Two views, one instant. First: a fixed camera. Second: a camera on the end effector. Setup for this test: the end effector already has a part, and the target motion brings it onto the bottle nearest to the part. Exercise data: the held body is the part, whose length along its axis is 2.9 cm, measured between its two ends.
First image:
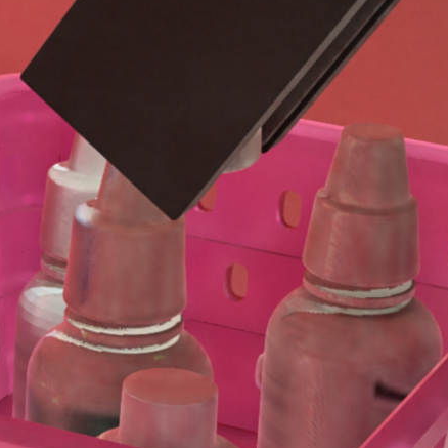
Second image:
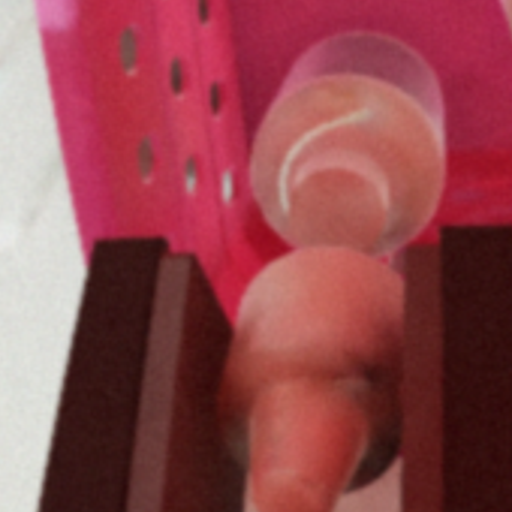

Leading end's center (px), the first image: [188, 152]
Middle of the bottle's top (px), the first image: [170, 385]
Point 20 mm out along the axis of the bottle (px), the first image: [179, 253]
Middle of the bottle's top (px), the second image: [335, 215]
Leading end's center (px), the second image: [330, 328]
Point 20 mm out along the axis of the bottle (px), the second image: [319, 279]
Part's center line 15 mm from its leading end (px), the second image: [313, 409]
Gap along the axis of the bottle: 33.8 mm
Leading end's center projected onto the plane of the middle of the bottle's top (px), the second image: [355, 208]
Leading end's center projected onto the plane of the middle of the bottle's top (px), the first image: [172, 377]
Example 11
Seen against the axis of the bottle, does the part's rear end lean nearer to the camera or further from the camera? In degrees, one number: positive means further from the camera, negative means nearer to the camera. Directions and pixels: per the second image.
1
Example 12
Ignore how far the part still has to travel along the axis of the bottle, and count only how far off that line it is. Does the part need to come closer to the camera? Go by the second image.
No.
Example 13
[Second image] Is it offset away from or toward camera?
Toward
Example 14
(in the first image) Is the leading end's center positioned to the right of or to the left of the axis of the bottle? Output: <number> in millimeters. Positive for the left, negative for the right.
-0.3
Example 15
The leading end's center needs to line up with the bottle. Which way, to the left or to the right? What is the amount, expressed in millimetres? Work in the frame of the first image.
Left, 0.3 mm
